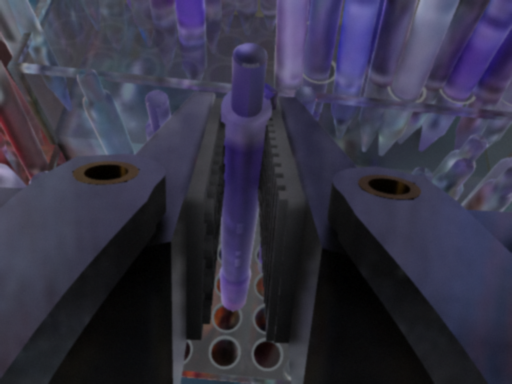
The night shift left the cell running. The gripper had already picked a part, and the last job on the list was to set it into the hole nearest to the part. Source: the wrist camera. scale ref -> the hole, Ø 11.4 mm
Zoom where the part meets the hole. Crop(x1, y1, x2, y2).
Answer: crop(180, 270, 280, 370)
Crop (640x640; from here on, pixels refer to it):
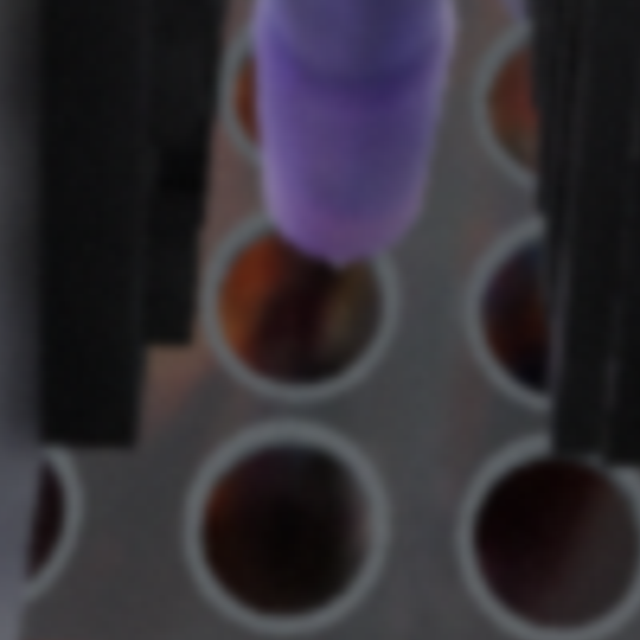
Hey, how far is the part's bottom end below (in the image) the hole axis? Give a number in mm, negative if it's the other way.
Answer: -2.3
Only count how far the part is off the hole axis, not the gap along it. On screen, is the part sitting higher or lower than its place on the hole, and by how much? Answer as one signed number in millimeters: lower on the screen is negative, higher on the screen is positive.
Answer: +2.3 mm
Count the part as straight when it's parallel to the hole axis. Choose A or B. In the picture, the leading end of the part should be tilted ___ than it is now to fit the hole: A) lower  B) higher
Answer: B
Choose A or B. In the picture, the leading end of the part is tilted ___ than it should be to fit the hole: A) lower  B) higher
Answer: A
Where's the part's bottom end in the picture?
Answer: [338, 255]
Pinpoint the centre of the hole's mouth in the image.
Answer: [300, 299]
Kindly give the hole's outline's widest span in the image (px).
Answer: 169
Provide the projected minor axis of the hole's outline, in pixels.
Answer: 165
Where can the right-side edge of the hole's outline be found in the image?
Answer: [384, 300]
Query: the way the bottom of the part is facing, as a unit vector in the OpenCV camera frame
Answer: [-0.06, 0.52, 0.85]
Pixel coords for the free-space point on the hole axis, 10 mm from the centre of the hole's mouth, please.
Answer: [301, 262]
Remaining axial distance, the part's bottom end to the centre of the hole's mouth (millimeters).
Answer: Can't tell exactly from nearly end-on: roughly 0 to 10 mm. A side view would help.
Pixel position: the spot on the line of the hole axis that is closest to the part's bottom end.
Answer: [300, 288]
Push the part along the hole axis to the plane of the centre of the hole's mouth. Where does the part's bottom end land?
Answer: [338, 267]
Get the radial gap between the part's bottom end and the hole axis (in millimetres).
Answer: 3.4
